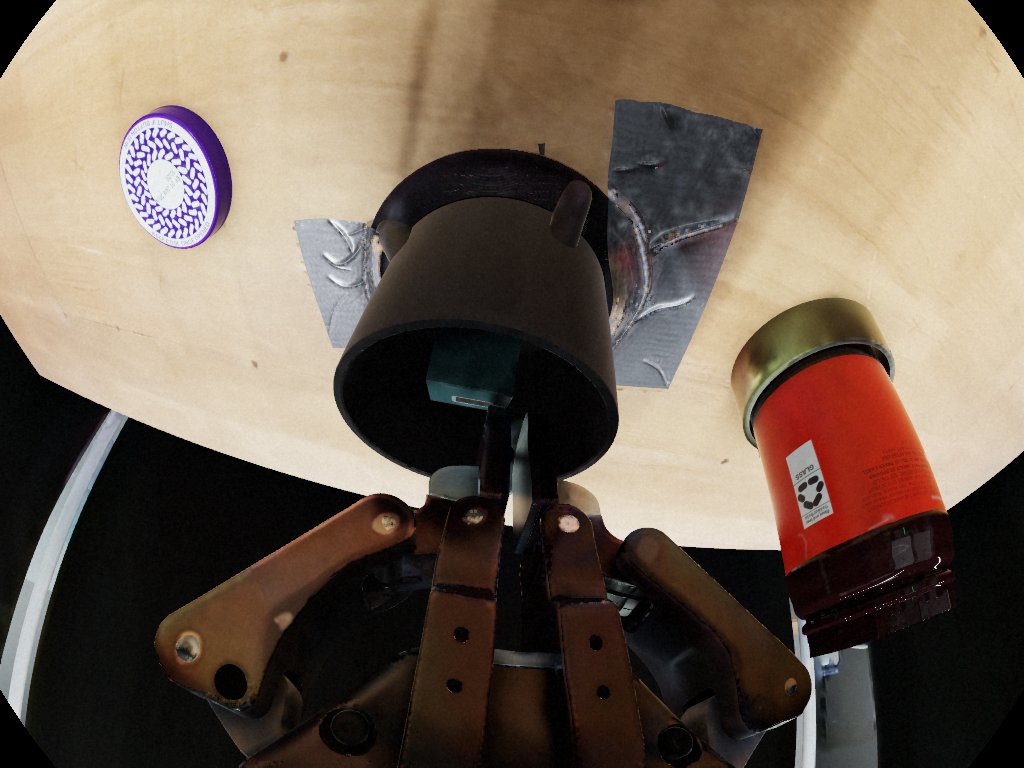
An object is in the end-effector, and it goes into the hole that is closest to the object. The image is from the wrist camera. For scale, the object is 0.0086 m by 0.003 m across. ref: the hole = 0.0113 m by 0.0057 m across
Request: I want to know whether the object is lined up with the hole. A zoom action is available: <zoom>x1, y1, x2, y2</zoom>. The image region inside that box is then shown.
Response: <zoom>400, 310, 570, 480</zoom>
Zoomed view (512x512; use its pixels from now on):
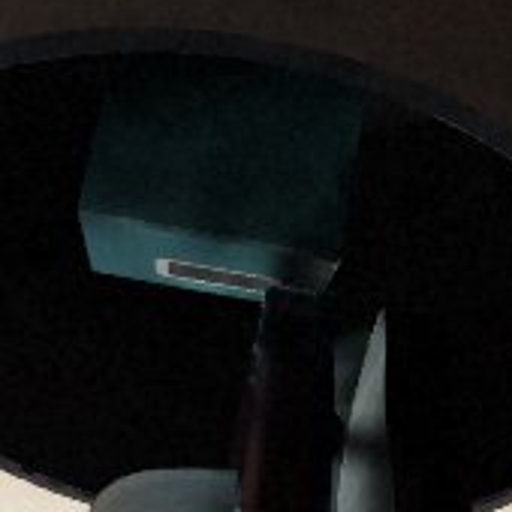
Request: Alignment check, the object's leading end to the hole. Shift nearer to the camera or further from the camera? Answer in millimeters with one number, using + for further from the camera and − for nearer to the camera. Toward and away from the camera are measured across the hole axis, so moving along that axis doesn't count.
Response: -0.7
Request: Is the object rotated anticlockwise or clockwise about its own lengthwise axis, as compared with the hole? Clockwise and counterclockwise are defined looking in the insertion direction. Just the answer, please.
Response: anticlockwise
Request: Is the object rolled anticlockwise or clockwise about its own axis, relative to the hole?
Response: anticlockwise
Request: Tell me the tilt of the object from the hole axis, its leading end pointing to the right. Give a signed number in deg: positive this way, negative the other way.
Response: -1
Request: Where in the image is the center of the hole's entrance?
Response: [218, 277]
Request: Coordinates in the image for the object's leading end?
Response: [341, 311]
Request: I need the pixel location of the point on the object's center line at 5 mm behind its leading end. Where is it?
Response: [335, 355]
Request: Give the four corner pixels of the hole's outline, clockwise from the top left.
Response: [167, 261], [270, 279], [266, 292], [168, 274]
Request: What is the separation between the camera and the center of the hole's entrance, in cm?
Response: 13.6 cm
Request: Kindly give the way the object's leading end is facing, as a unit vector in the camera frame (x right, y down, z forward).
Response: [0.13, -0.94, 0.32]
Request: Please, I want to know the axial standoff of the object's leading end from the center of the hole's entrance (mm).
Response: 1.4 mm
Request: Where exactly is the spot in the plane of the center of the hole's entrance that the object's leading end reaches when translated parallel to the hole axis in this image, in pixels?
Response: [343, 299]
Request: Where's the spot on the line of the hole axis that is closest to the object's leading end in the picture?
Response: [216, 289]
